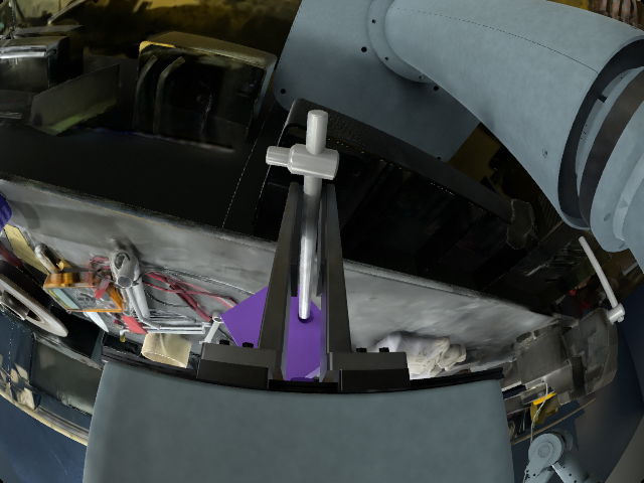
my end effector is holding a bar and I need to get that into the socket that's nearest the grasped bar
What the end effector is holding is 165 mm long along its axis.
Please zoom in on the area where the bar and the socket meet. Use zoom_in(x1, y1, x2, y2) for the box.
zoom_in(260, 260, 370, 370)
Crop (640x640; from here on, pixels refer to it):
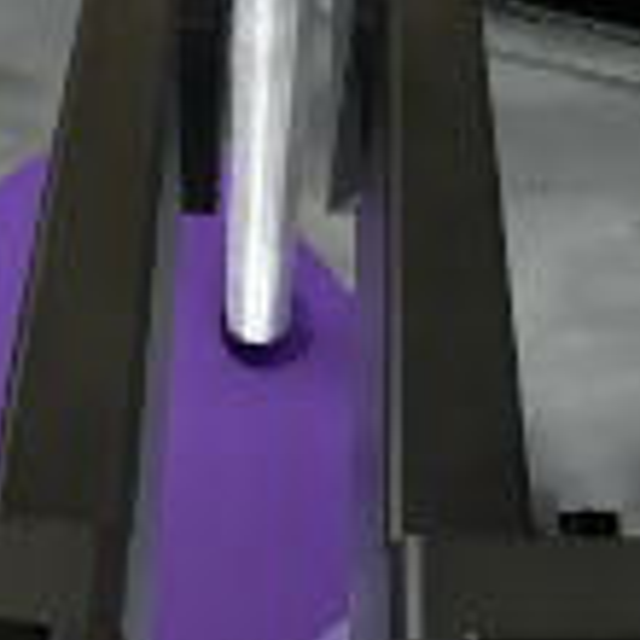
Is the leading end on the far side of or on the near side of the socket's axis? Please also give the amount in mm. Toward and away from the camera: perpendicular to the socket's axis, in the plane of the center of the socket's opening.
near side, 5.0 mm
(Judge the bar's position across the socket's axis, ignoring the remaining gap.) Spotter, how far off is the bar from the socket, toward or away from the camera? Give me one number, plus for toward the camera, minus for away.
+5.0 mm
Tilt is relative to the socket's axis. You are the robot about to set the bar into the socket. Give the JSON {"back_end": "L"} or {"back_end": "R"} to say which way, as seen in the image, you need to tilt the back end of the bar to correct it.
{"back_end": "L"}
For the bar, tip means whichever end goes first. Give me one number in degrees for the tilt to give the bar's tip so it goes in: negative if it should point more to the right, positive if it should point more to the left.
-8°
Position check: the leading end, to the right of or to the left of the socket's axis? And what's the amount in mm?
left, 1.2 mm
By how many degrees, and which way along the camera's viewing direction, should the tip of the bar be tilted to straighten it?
3° away from the camera
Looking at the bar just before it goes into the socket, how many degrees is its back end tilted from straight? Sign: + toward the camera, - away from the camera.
-3°
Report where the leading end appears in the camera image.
[257, 320]
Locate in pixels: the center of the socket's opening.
[266, 325]
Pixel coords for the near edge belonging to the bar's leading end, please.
[263, 347]
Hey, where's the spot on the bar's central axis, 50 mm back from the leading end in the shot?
[272, 110]
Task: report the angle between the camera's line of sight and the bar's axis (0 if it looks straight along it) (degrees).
30 deg
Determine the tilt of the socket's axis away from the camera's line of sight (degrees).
26 deg
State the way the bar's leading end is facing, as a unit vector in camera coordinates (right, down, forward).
[-0.09, 0.71, 0.70]
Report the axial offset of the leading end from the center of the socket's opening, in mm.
12.3 mm
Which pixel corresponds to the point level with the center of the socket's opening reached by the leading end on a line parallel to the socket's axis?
[265, 355]
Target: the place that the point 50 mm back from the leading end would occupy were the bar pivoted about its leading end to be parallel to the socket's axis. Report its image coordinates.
[217, 136]
